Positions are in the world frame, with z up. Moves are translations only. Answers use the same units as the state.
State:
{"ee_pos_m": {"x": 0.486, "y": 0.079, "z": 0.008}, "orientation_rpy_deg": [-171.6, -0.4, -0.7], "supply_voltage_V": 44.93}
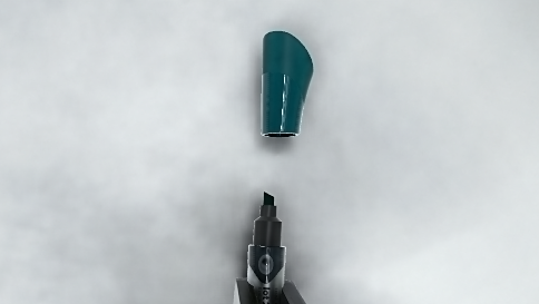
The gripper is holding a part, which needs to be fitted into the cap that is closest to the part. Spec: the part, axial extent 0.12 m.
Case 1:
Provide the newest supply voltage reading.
44.93 V
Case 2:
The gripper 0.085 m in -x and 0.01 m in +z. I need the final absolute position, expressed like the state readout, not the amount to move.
{"x": 0.401, "y": 0.079, "z": 0.018}
